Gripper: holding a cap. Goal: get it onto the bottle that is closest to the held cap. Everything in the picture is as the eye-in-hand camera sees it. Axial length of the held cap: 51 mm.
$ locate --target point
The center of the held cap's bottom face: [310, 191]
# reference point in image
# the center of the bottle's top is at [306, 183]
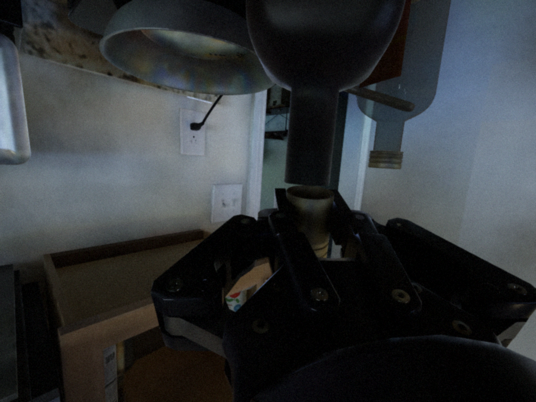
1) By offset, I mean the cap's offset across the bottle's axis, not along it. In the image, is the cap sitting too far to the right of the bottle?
Yes
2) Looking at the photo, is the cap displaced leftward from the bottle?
No
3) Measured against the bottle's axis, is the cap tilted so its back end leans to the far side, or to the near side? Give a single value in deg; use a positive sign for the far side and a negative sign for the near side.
+11
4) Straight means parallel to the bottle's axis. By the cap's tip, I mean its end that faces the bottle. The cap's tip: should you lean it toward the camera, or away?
away
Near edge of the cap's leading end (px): [309, 199]
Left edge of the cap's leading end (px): [286, 189]
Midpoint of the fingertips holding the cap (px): [304, 201]
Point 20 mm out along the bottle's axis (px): [303, 213]
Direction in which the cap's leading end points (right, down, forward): [0.04, -0.94, -0.33]
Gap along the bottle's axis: 5 mm
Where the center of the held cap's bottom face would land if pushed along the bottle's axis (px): [310, 184]
